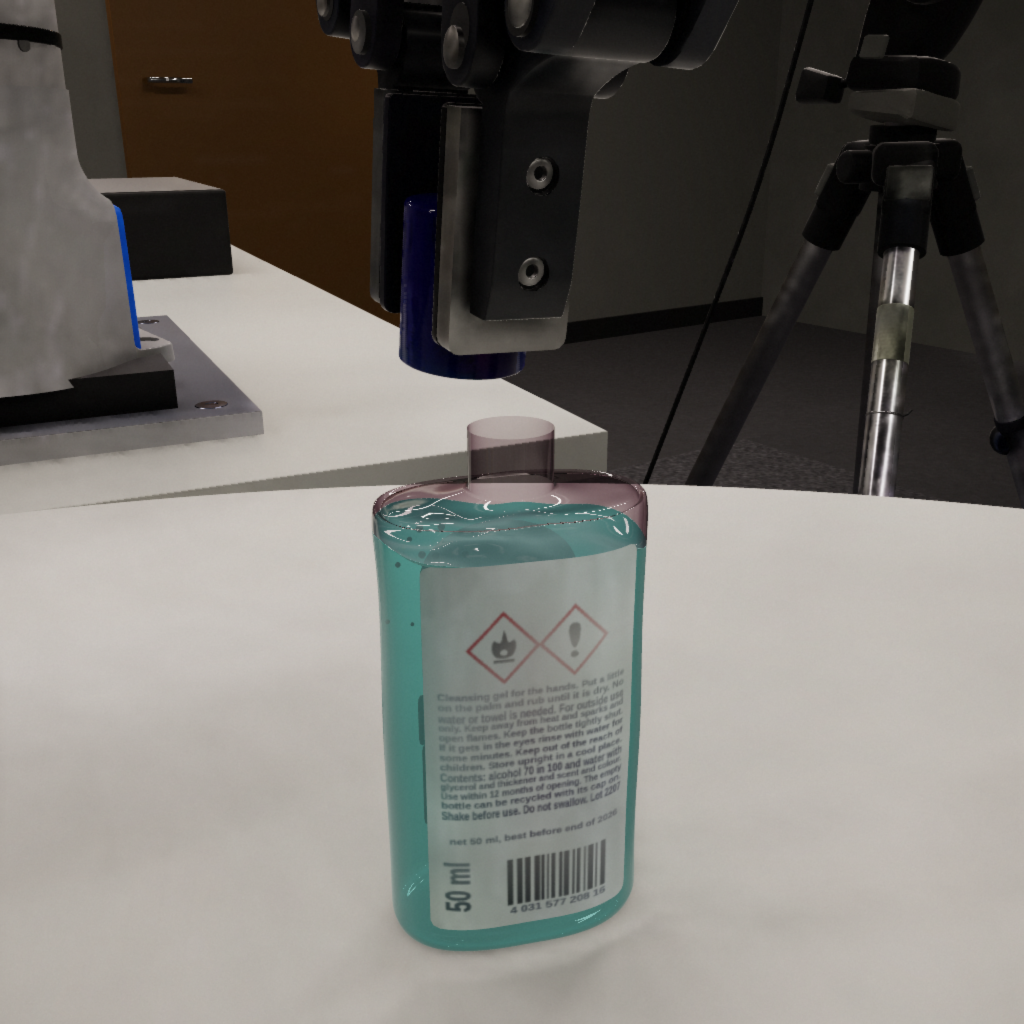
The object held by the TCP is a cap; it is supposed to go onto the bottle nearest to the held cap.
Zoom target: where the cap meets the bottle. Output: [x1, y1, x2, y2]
[240, 180, 630, 570]
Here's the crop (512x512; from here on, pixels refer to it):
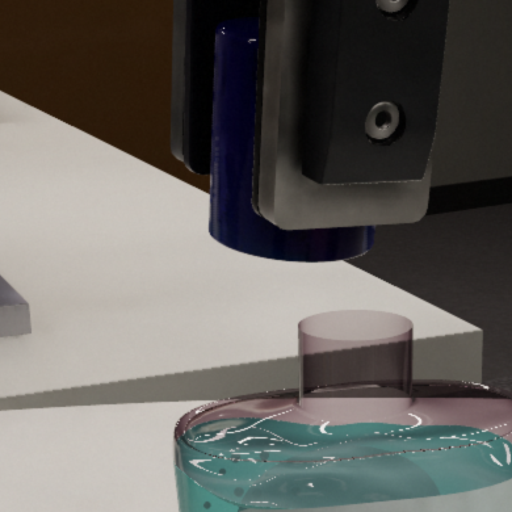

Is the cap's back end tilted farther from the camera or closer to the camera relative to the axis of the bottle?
Closer

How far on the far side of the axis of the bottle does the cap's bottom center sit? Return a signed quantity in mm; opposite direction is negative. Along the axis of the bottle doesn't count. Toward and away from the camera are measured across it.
9

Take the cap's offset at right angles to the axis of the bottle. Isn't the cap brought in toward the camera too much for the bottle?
No

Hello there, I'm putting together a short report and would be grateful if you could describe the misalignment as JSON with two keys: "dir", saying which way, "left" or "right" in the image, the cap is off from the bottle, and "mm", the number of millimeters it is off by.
{"dir": "left", "mm": 8}

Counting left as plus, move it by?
-8 mm

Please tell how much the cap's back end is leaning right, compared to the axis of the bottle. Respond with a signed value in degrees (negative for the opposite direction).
6
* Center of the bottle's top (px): [357, 401]
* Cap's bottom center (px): [291, 237]
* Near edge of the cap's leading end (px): [289, 262]
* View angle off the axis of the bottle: 71°
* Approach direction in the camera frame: [0.01, 0.94, 0.34]
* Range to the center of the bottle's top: 18.4 cm
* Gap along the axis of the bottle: 20 mm
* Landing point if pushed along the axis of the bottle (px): [294, 381]
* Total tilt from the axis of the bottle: 8°
